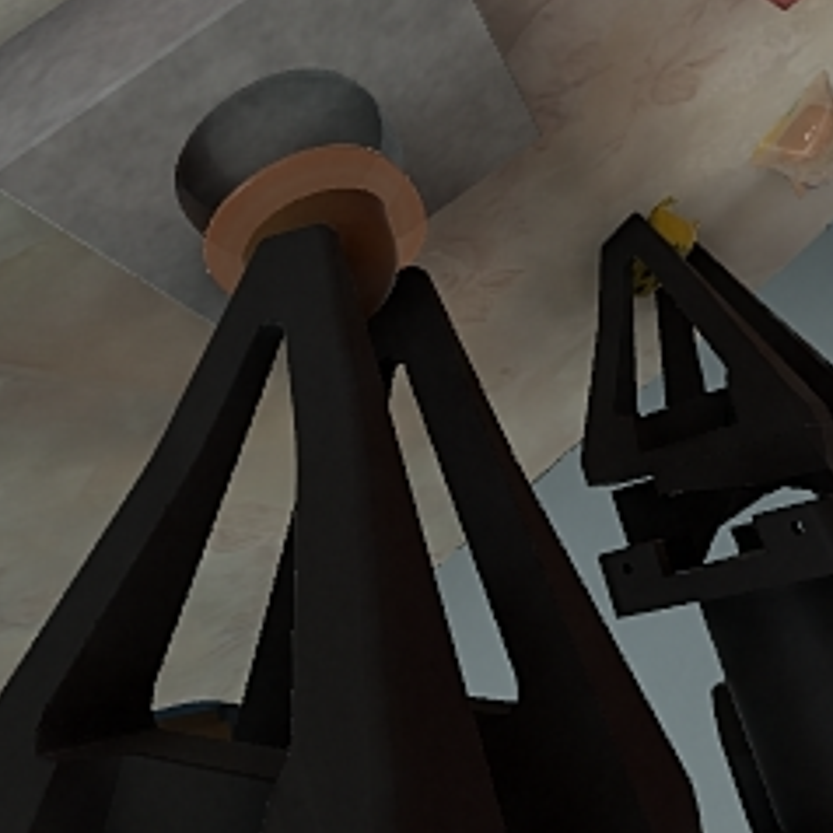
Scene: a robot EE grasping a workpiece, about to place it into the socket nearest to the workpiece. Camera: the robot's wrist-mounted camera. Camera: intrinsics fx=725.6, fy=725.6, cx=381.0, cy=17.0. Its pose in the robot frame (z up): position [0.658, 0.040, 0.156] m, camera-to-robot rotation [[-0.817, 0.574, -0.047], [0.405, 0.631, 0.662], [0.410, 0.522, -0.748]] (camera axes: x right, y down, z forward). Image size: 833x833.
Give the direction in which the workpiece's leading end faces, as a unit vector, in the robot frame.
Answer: [-0.06, -0.03, -1.00]
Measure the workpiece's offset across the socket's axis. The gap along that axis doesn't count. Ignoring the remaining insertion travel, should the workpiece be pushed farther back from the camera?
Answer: No.
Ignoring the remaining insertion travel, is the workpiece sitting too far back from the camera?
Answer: Yes.
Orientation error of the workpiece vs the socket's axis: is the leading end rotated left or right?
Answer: right
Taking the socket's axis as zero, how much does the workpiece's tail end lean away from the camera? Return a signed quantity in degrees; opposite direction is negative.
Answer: 2
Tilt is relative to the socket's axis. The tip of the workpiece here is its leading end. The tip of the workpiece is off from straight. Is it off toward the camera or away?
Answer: toward
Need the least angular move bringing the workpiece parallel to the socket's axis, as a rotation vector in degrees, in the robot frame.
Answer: [2, -4, 0]
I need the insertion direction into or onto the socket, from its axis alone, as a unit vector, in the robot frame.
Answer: [0.00, 0.00, -1.00]
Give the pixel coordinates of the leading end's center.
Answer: x=326, y=234
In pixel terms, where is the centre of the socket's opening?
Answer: x=303, y=174
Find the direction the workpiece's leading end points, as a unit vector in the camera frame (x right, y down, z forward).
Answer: [-0.37, -0.57, 0.73]
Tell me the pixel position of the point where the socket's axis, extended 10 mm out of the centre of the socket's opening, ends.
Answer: x=322, y=213
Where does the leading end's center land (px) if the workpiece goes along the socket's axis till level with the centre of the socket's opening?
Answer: x=312, y=204
